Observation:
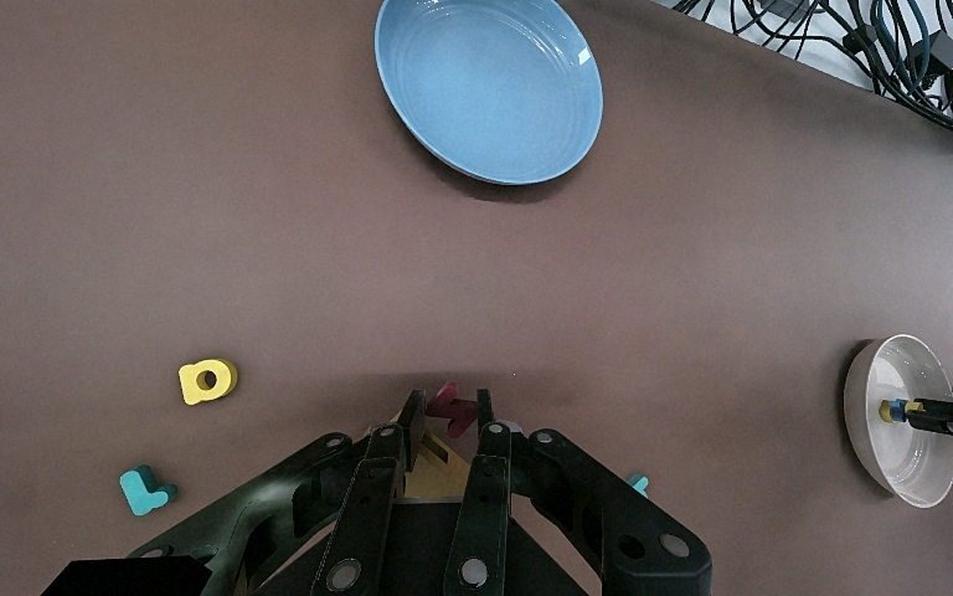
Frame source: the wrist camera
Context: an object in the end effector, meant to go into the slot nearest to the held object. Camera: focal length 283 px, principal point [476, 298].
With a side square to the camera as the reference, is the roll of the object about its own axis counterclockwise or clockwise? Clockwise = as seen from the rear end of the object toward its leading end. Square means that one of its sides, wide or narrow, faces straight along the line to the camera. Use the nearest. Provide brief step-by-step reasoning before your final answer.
Across its leading end, its midline runs from [424, 410] to [454, 437]
Square to the camera, that would run from [425, 408] to [453, 439]
So it's rolled about 15° counterclockwise
Answer: counterclockwise
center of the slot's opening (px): [431, 444]
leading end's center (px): [439, 423]
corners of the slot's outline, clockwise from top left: [416, 425], [448, 452], [447, 464], [413, 436]
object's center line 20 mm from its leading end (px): [463, 398]
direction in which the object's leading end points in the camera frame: [-0.68, 0.73, 0.05]
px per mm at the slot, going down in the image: 1.9
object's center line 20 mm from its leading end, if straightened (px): [463, 399]
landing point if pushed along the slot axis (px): [425, 437]
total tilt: 3°
